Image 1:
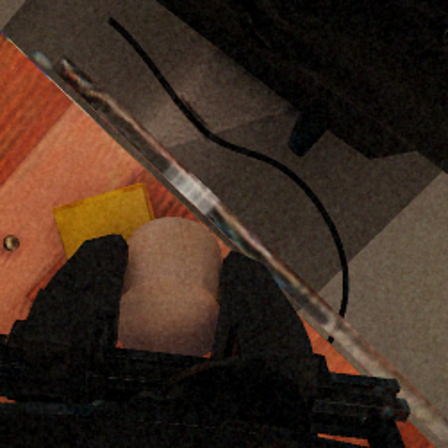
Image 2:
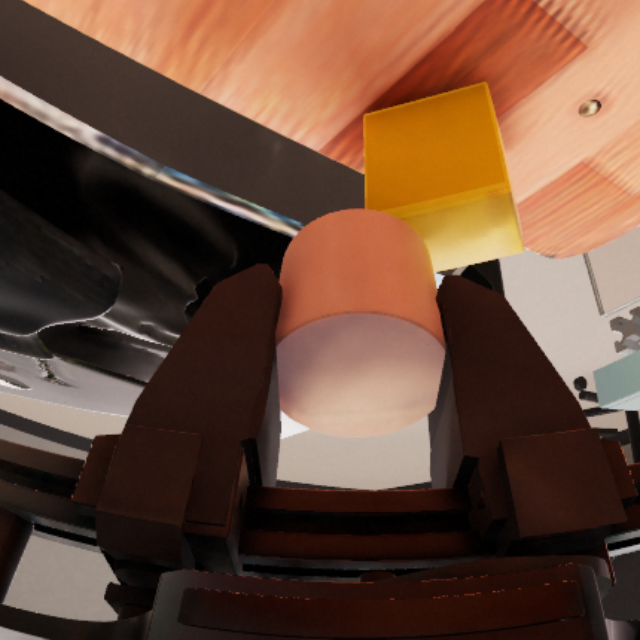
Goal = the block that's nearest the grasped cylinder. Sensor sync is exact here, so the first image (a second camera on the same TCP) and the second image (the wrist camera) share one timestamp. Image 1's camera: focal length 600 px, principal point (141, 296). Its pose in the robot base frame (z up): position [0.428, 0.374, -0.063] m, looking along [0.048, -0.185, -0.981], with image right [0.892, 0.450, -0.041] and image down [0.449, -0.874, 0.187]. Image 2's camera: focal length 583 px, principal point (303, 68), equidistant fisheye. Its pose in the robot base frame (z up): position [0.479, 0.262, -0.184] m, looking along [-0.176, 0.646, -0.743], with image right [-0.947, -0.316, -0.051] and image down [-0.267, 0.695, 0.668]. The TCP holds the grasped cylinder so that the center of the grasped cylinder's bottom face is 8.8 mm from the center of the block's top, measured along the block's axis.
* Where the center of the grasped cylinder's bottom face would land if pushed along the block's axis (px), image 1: (172, 255)
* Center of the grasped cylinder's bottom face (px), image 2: (356, 271)
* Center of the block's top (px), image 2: (451, 240)
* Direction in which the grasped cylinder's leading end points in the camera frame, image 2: [0.07, -0.27, 0.96]
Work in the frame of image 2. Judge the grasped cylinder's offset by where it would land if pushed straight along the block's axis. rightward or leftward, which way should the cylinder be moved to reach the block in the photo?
rightward
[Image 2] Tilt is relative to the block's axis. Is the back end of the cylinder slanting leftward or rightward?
It slants rightward.
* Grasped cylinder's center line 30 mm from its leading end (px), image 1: (168, 324)
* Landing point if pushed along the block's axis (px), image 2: (356, 233)
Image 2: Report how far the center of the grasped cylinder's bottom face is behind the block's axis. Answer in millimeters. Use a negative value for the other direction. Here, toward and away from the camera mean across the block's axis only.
-5.5
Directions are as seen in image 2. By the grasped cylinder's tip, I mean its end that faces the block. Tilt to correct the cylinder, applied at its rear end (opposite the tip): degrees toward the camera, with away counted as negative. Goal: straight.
-26.1°
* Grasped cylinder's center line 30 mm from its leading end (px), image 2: (358, 382)
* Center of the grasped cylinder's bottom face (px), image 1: (172, 259)
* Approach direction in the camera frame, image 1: [0.04, -0.19, 0.98]
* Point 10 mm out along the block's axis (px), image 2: (456, 282)
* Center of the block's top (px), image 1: (108, 239)
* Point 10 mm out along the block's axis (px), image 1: (105, 242)
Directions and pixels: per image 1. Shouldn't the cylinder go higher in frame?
Yes
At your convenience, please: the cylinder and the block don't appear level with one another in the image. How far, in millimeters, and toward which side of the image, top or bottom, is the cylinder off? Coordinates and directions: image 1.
Toward the bottom, 5.0 mm
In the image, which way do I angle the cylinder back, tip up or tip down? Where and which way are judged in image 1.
Tip down
